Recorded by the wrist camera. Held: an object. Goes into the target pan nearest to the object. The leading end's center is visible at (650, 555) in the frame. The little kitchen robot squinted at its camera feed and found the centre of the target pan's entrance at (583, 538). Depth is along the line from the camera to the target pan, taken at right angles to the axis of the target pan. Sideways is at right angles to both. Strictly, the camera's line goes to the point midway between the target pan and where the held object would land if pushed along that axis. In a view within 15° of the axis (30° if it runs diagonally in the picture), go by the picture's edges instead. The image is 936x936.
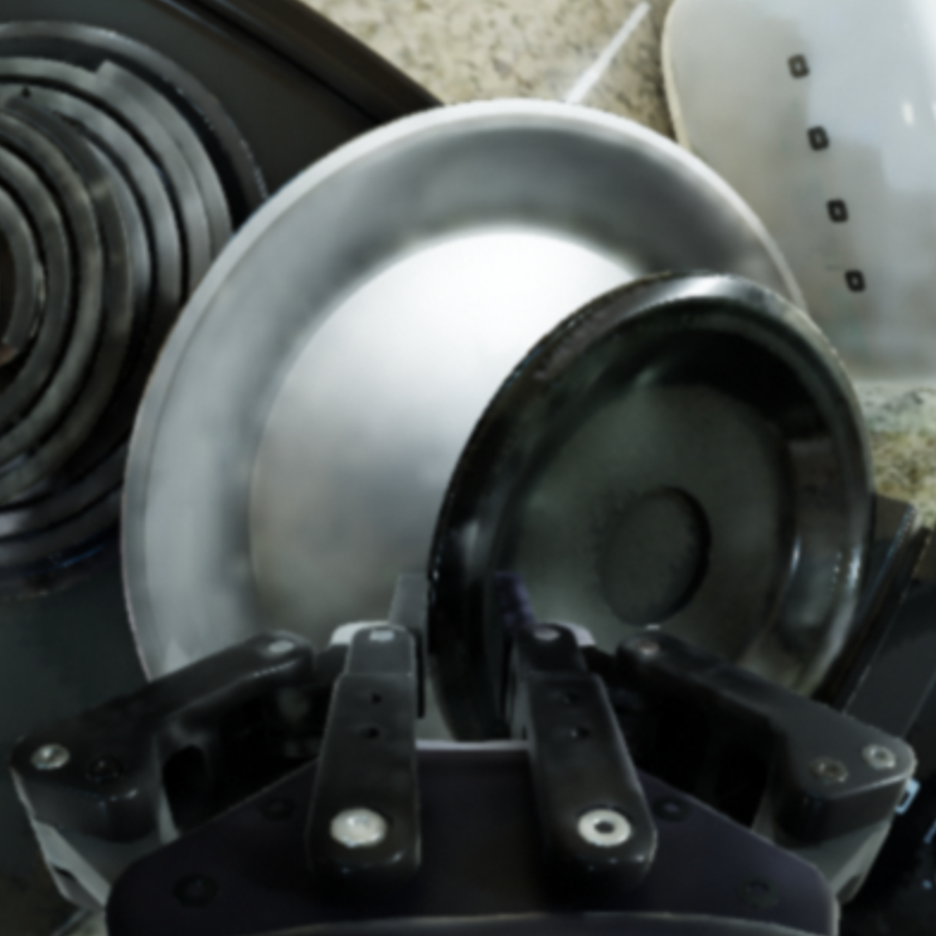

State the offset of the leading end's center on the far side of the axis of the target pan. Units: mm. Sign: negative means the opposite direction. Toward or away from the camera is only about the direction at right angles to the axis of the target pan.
+14.0

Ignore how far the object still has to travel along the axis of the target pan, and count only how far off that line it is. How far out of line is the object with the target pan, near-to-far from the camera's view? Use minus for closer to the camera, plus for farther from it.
+14.0 mm

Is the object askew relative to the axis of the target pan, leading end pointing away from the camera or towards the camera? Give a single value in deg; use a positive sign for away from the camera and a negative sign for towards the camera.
+6

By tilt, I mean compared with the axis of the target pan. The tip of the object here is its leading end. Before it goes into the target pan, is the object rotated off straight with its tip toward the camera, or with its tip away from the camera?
It's rotated with its tip away from the camera.
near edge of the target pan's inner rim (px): (169, 356)
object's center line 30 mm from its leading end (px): (704, 581)
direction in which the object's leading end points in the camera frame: [-0.27, -0.20, 0.94]
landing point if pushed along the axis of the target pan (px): (614, 538)
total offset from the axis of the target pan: 14.8 mm
